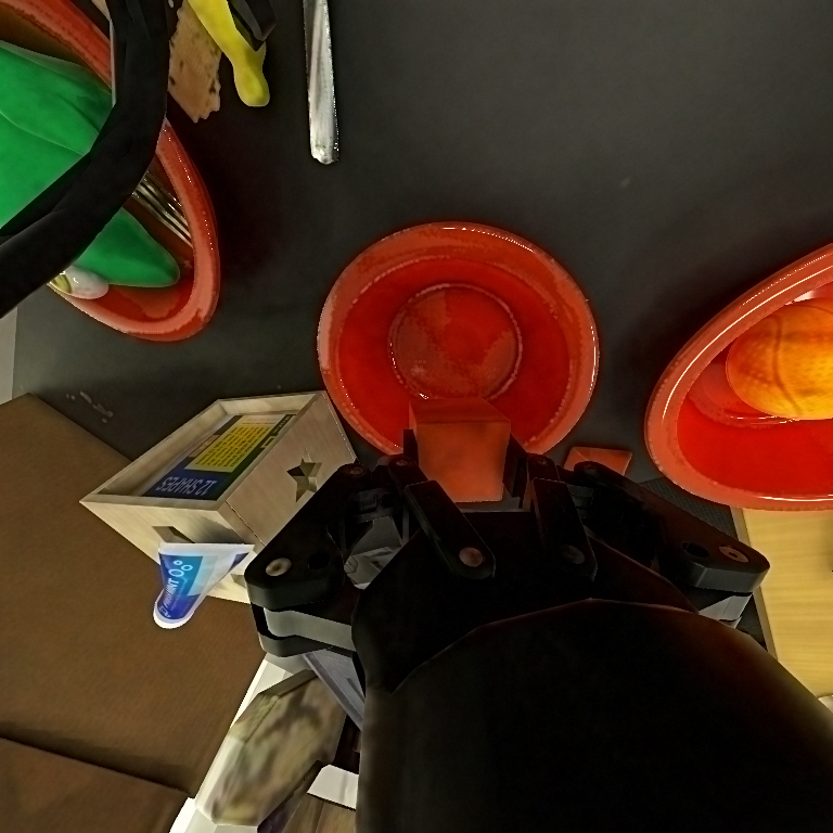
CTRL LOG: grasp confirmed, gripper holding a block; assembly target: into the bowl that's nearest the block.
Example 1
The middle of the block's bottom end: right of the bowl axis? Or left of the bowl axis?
Right
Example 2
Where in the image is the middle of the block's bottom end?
(445, 432)
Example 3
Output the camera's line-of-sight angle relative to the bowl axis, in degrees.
32°
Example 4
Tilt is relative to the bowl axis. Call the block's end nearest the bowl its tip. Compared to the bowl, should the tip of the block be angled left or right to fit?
Right.
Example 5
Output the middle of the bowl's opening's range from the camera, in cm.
19.8 cm
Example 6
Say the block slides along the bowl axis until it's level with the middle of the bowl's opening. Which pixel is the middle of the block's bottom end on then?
(449, 415)
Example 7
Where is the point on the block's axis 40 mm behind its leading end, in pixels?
(455, 464)
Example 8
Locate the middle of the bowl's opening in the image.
(442, 384)
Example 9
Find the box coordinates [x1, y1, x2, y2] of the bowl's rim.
[336, 258, 570, 464]
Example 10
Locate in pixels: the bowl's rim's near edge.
(473, 258)
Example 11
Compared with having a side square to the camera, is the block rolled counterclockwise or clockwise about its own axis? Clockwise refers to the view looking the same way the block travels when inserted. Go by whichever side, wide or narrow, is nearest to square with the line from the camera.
Clockwise
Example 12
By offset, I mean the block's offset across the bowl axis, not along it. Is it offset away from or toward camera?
Away
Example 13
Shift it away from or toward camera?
Toward
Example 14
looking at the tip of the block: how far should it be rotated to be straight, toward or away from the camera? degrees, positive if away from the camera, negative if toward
-19°
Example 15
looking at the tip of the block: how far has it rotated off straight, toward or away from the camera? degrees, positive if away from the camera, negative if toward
+19°
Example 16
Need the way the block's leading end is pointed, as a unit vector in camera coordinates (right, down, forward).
[-0.05, -0.37, 0.93]
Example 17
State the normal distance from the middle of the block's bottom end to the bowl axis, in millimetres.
25.0 mm
